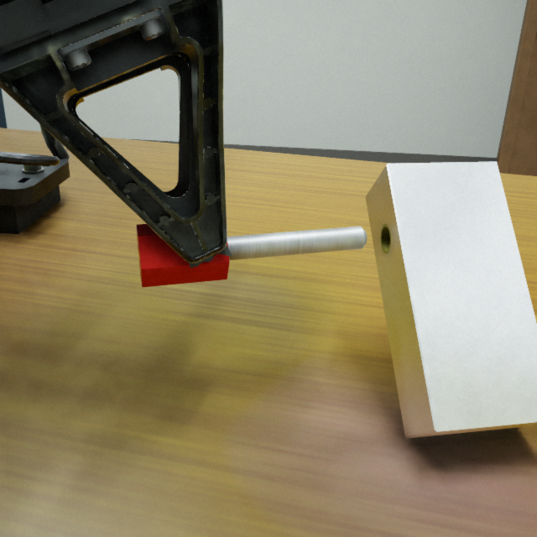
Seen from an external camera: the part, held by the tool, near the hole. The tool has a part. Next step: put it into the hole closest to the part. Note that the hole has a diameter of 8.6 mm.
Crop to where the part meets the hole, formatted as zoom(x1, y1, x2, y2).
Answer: zoom(290, 170, 420, 300)
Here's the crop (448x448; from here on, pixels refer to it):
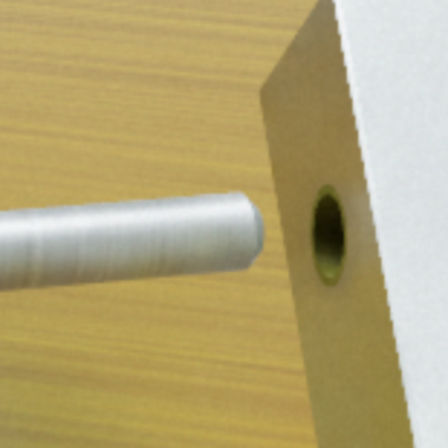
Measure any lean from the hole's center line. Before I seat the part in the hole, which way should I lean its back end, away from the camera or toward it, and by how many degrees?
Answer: Away from the camera, by 3 degrees.
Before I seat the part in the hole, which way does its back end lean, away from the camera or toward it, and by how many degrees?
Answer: Toward the camera, by 3 degrees.
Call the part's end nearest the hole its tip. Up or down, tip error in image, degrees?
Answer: Up 2°
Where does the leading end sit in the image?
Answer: x=255, y=230
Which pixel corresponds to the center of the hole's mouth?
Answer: x=328, y=235
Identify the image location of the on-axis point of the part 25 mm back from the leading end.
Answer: x=20, y=250
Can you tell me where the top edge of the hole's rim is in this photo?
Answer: x=327, y=193
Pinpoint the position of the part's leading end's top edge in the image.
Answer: x=252, y=191
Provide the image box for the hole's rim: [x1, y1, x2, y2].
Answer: [313, 193, 343, 277]
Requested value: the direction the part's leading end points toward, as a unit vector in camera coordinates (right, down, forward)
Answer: [0.97, -0.09, 0.22]
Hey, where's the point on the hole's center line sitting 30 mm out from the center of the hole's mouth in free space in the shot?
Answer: x=44, y=247
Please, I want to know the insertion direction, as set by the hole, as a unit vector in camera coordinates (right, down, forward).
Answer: [0.98, -0.05, 0.17]
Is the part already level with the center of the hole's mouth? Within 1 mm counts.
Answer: No
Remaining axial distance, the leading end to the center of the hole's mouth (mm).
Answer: 7.9 mm
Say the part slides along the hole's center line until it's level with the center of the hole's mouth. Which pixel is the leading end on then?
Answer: x=328, y=227
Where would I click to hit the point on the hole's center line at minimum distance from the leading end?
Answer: x=255, y=238
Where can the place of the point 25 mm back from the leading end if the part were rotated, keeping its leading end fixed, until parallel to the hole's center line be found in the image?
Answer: x=16, y=239
